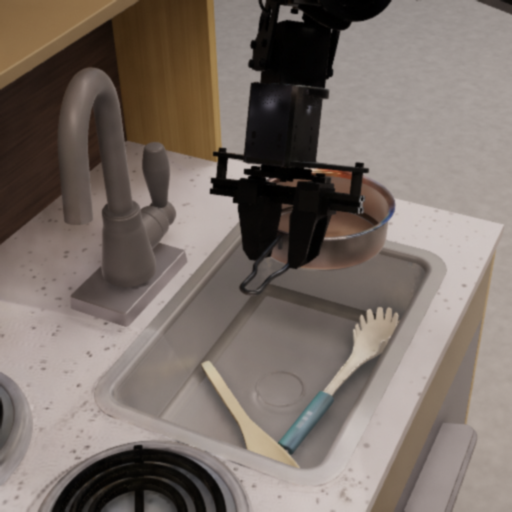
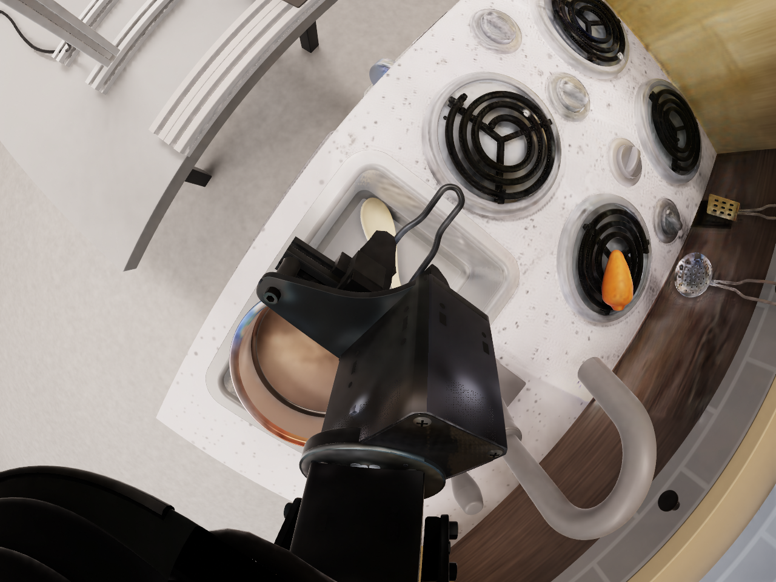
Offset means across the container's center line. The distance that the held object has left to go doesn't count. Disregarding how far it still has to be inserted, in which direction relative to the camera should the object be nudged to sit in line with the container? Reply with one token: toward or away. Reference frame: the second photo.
away
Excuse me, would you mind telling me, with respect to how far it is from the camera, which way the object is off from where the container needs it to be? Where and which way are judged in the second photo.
Too near the camera
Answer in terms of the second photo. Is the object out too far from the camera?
No
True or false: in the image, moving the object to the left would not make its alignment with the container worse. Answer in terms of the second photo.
False
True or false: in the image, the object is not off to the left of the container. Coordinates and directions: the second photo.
False
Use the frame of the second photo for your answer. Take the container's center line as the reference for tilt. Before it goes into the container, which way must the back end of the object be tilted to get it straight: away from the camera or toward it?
The back end must be tilted 5° toward the camera.
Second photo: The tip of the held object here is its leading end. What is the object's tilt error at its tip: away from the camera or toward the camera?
The tip is off by 5° toward the camera.
